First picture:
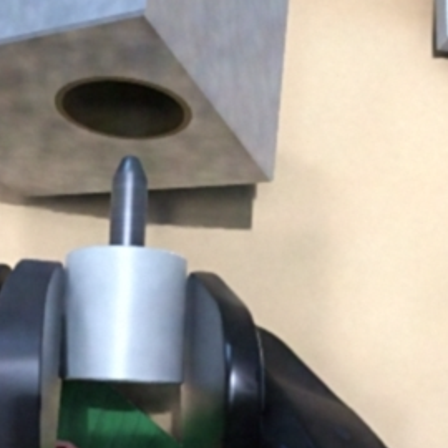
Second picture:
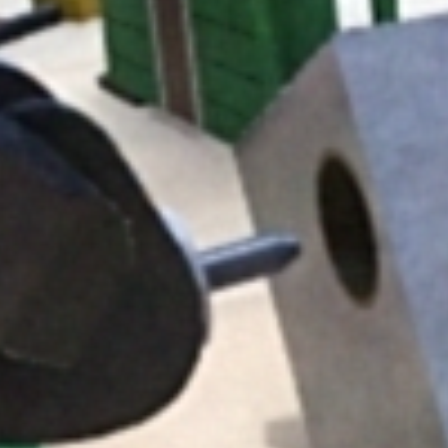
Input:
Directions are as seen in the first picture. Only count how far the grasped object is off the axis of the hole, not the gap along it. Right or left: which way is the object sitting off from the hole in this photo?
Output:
right
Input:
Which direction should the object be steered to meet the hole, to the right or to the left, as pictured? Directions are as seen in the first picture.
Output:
It should be steered to the left.
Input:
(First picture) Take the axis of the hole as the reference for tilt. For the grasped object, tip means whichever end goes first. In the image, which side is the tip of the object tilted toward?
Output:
Left
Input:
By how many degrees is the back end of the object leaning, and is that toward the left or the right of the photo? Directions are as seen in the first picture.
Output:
5°, toward the right.
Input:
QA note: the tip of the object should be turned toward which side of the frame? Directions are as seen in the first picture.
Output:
Right
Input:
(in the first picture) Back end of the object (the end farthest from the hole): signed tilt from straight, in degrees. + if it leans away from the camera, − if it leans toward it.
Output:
2°
